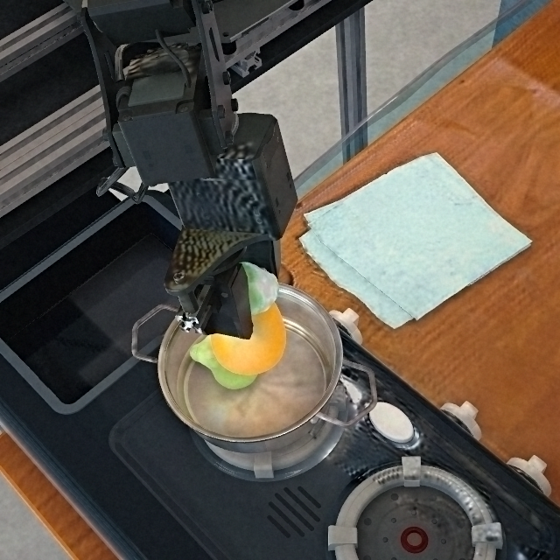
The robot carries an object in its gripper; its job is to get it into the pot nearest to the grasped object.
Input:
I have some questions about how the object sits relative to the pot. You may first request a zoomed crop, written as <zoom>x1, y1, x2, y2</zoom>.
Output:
<zoom>120, 250, 430, 560</zoom>
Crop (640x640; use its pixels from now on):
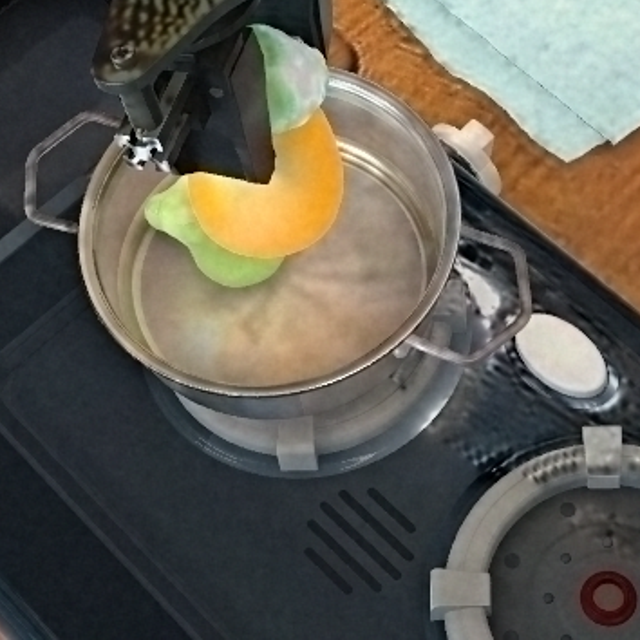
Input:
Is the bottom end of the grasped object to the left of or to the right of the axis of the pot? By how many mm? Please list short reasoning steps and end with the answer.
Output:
Leading end at (267, 202), pot at (267, 220)
Gap along the axis ≈ 9.4 mm
Pushed straight in, it lands at (271, 220)
Its miss has a component of 3.6 px right
Scale that way ≈ 3.87 px/mm
Offset = 3.6 / 3.87 = 0.9 mm
Answer: 0.9 mm right
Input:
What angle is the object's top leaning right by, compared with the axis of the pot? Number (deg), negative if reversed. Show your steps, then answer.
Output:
Leading end at (267, 202)
10 mm back along its center line: (265, 178)
If it were straight, that would be at (262, 181)
The difference has a component of 4.0 px right
At about 3.99 px/mm, that's 4.0 / 3.99 = 1.0 mm
Its top leans asin(1.0 / 10) = 6° that way, so its leading end points left
Answer: 6
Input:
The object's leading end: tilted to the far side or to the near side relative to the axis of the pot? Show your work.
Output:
If it were straight, the object would be seen about 32° from end-on
It's seen about 37° from end-on
Its top leans 37 - 32 = 5° to the far side, so its leading end points to the near side
Answer: Near side
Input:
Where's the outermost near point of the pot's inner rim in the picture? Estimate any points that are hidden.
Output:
(304, 382)
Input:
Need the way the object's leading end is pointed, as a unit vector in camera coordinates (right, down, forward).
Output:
[0.01, 0.66, 0.75]
